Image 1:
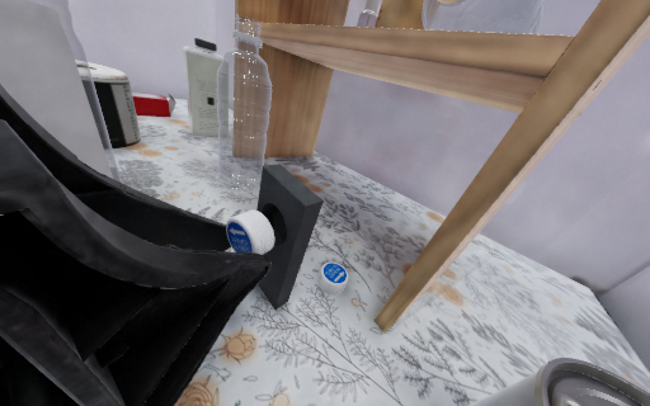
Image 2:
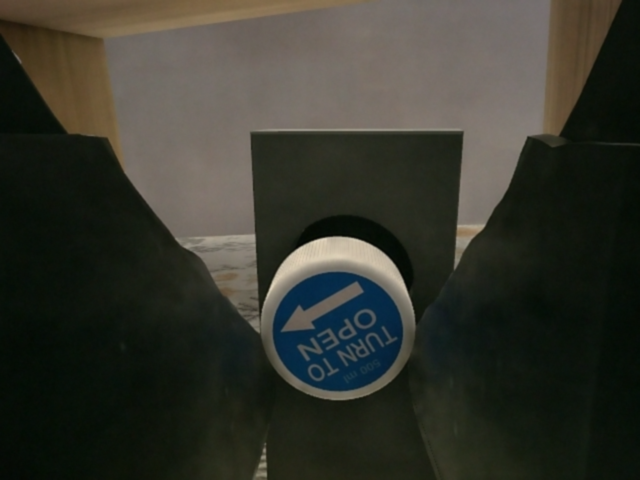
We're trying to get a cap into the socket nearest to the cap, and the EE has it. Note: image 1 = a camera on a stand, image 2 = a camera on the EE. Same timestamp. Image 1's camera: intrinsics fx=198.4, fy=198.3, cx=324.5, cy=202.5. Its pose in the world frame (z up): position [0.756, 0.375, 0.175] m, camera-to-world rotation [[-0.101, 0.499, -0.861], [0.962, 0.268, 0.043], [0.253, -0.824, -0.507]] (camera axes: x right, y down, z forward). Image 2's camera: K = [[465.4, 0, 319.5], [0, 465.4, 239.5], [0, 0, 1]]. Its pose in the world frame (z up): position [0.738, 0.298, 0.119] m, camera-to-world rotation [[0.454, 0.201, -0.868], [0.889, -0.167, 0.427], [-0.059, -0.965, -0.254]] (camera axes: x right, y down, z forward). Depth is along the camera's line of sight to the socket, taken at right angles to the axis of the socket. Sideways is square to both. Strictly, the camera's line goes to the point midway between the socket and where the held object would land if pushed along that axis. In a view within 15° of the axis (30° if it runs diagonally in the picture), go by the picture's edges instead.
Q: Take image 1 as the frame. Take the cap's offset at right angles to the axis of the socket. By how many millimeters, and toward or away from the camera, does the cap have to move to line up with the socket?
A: 1.6 mm toward the camera.
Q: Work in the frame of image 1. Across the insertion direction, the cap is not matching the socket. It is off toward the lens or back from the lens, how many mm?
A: Back from the lens, 1.6 mm.
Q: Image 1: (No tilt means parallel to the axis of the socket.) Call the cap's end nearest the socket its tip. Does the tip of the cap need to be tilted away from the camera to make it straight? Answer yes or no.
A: no
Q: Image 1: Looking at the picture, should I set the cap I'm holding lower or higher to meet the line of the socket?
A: higher
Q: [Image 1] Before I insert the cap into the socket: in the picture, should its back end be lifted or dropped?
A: Lifted
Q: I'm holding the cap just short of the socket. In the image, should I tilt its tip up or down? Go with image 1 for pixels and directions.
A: Down
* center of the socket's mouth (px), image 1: (273, 224)
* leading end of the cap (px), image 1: (259, 230)
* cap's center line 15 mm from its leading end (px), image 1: (240, 240)
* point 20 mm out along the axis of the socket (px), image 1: (246, 233)
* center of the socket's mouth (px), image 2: (346, 279)
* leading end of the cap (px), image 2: (337, 302)
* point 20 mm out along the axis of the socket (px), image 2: (330, 313)
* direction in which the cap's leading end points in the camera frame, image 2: [0.04, -0.25, 0.97]
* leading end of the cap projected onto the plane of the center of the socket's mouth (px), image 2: (345, 286)
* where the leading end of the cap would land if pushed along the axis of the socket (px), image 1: (272, 226)
